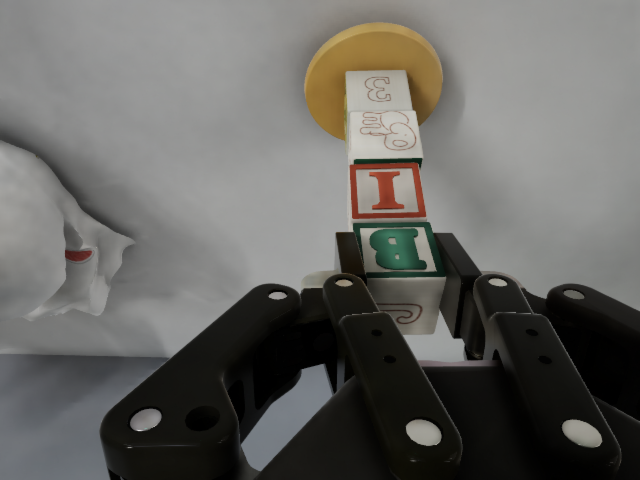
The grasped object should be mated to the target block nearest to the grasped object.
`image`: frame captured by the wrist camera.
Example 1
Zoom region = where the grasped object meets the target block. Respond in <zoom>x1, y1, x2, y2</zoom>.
<zoom>290, 150, 480, 340</zoom>
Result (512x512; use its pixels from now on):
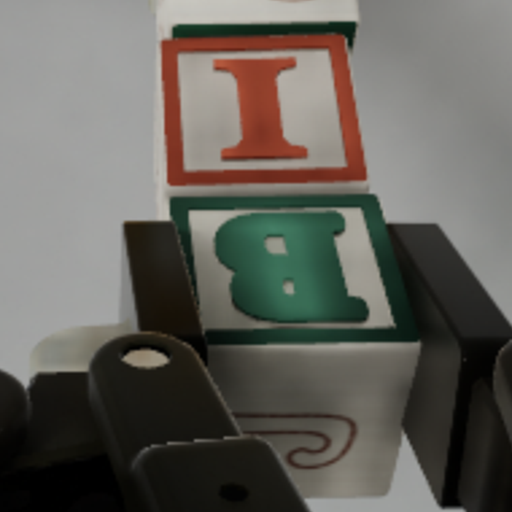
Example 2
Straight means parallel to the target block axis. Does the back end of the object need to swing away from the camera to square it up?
Yes
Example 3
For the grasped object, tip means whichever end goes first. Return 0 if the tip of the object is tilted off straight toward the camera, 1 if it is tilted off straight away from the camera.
1
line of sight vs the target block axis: 56°
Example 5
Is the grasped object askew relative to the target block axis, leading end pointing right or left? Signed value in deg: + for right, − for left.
-3
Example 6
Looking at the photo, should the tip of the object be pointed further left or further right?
It should be pointed further right.
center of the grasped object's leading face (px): (262, 272)
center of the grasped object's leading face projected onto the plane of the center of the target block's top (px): (258, 226)
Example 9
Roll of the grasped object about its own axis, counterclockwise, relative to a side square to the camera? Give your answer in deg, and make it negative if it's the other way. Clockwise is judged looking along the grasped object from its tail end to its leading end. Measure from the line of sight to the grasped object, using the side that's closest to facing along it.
-12
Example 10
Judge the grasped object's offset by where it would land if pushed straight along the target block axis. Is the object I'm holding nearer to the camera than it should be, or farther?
It's nearer than it should be.
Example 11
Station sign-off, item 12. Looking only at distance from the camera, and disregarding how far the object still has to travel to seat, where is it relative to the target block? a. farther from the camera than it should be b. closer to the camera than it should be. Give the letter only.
b
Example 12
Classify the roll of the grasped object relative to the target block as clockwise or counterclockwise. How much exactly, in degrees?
clockwise, 1°
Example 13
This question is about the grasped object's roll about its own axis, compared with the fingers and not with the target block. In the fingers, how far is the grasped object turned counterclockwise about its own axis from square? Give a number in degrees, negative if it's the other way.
1
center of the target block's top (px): (259, 245)
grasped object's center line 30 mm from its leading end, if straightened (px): (281, 461)
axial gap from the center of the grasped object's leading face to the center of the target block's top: 8.2 mm
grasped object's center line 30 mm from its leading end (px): (290, 428)
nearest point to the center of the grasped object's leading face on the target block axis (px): (263, 290)
